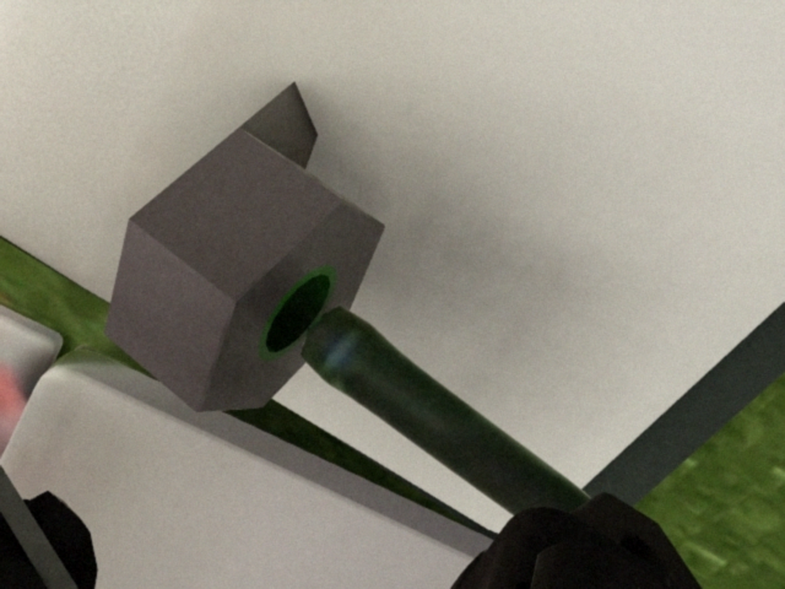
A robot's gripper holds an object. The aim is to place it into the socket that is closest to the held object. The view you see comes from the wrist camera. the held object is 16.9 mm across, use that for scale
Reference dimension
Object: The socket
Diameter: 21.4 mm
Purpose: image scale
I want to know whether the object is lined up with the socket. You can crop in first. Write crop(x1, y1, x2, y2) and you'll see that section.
crop(170, 190, 480, 500)
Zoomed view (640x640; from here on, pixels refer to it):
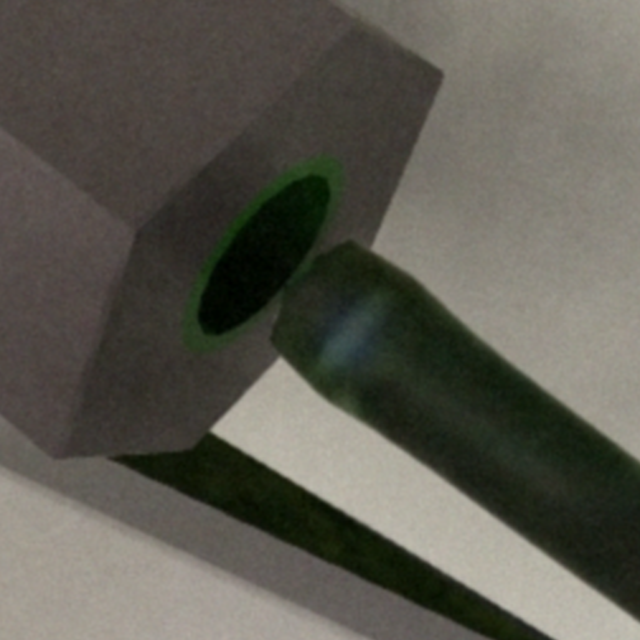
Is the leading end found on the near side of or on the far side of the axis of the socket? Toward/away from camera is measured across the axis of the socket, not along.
Far side
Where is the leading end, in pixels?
[302, 286]
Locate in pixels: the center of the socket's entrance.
[265, 256]
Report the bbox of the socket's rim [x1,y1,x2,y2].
[198, 175, 329, 335]
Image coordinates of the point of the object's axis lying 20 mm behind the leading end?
[437, 389]
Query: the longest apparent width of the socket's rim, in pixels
198
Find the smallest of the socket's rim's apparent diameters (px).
70
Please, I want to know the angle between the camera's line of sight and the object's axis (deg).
71.5
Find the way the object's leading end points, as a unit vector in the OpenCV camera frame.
[-0.78, -0.56, 0.27]
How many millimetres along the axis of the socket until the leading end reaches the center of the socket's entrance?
2.8 mm
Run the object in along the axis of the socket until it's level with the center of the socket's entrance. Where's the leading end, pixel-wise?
[283, 272]
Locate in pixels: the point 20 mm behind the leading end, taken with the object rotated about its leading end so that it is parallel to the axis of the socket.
[437, 389]
